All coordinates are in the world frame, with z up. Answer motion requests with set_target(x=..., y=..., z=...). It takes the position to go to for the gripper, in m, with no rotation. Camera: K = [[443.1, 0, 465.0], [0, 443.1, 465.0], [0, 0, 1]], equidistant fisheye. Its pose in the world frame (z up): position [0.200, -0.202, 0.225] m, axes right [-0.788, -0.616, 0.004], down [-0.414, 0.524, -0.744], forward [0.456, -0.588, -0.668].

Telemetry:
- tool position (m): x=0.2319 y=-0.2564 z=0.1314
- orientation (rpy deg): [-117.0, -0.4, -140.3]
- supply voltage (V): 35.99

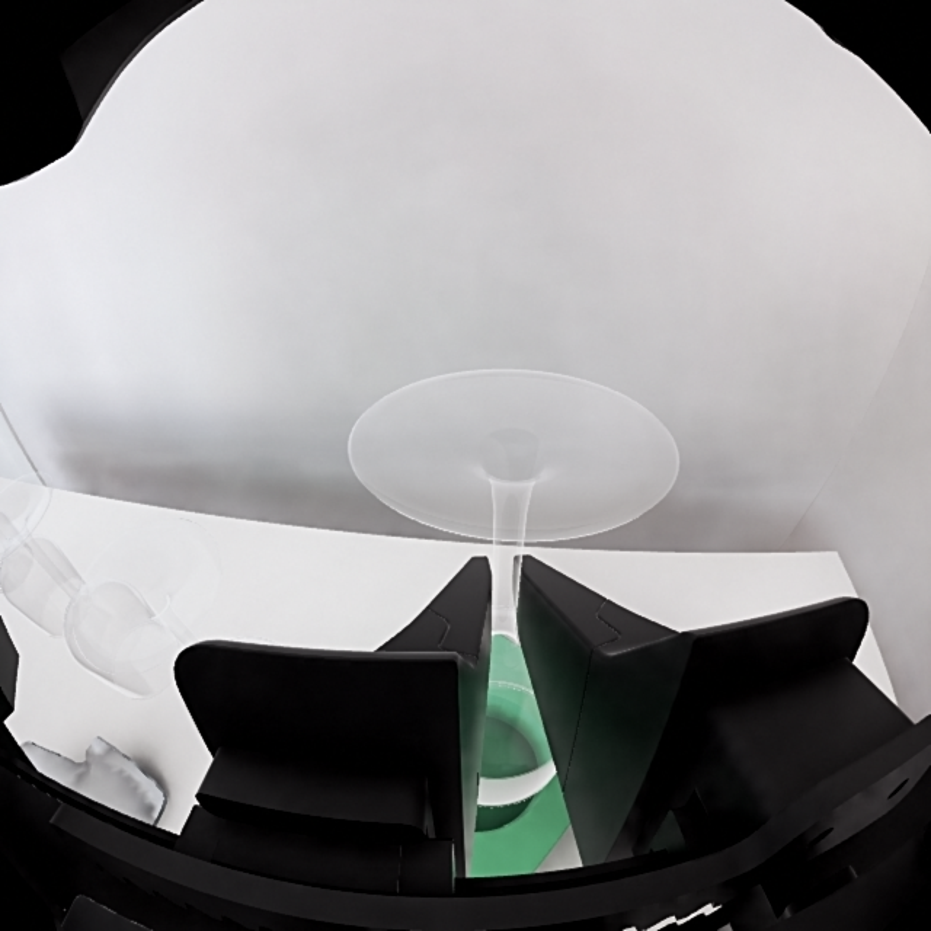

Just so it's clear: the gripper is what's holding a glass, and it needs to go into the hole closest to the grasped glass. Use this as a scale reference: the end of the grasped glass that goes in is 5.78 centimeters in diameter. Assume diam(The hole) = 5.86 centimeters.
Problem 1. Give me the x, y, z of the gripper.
x=0.2319 y=-0.2564 z=0.1314

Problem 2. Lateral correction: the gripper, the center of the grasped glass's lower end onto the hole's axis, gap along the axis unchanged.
set_target(x=0.2326, y=-0.2476, z=0.1314)
